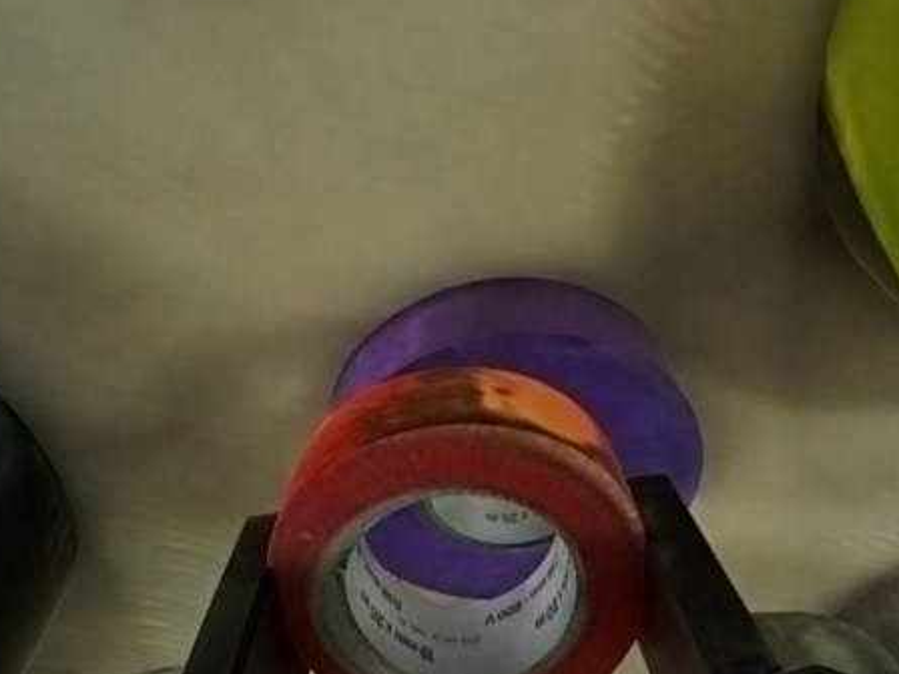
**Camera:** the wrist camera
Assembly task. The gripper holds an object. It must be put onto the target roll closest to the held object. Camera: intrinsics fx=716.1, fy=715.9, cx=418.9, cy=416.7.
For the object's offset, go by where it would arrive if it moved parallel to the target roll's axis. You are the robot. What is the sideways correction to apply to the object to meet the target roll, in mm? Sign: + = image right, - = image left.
+10 mm
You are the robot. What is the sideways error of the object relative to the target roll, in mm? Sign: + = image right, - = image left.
-10 mm
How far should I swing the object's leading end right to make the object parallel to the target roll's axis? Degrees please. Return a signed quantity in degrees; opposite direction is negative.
1
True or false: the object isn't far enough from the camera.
True
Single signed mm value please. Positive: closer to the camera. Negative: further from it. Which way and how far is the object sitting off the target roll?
20
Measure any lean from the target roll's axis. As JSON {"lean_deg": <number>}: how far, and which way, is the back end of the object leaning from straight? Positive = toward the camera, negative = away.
{"lean_deg": 13}
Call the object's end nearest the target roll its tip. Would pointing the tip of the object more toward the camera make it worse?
No
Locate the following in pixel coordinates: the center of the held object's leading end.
(458, 522)
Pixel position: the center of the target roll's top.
(513, 491)
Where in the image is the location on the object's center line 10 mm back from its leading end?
(460, 564)
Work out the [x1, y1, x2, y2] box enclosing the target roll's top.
[324, 333, 704, 603]
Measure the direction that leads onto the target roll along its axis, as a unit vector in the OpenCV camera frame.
[0.00, -0.65, 0.76]
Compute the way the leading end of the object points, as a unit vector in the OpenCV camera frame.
[0.02, -0.45, 0.89]
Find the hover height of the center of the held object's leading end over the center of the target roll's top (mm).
24
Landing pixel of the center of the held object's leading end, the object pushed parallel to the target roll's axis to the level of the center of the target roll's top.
(452, 418)
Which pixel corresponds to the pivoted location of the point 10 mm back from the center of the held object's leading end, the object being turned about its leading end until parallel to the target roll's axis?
(461, 576)
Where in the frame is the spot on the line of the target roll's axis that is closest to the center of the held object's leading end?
(527, 596)
